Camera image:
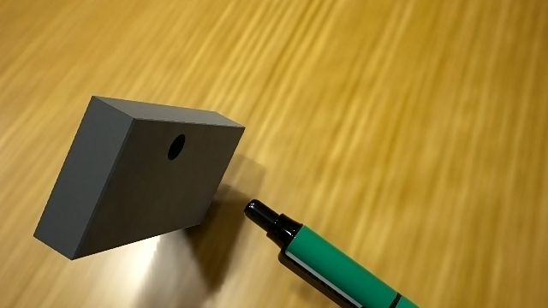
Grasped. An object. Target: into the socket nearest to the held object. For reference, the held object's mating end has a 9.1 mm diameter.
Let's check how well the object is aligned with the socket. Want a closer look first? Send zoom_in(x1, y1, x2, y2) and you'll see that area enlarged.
zoom_in(90, 48, 350, 308)
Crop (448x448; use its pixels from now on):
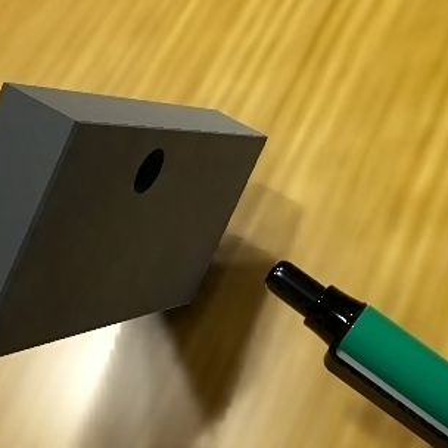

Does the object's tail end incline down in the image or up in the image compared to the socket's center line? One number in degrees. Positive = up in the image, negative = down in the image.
-7

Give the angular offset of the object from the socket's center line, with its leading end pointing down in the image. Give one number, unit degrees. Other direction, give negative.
-7

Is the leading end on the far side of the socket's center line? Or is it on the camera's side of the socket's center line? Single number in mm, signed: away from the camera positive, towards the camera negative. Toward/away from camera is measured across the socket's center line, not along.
3

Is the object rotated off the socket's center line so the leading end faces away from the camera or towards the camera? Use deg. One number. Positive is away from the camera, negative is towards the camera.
-7

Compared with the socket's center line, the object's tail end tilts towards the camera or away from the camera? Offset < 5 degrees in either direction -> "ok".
Away

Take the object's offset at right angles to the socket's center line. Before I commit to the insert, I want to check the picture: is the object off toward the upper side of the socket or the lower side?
It's off toward the lower side in the picture.

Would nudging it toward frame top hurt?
No
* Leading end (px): [271, 270]
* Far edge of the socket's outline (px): [157, 176]
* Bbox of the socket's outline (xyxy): [133, 148, 164, 193]
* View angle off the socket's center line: 67 degrees
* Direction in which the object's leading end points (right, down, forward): [-0.81, -0.57, 0.15]
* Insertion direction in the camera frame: [-0.86, -0.45, 0.26]
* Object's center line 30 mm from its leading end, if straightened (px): [413, 348]
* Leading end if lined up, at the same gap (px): [282, 243]
